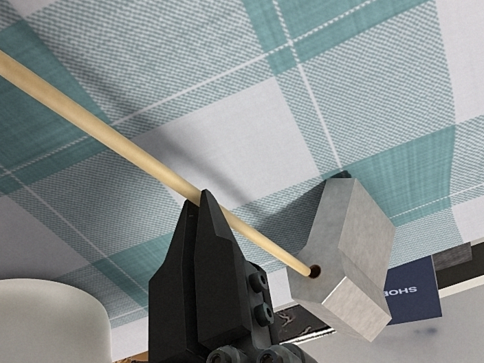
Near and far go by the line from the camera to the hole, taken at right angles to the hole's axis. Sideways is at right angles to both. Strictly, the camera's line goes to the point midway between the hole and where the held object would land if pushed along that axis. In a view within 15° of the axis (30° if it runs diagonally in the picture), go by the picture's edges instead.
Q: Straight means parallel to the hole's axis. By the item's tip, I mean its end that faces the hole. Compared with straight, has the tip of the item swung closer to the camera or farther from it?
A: farther

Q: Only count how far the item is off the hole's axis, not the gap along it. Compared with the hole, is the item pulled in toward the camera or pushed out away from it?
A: Pushed out

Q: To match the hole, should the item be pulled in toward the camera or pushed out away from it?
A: Pulled in

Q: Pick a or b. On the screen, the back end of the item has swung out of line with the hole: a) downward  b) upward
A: a

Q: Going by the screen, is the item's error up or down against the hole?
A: The error is down on the screen.

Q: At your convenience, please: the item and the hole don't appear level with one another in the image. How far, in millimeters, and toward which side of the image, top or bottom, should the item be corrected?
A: Toward the top, 2.5 mm
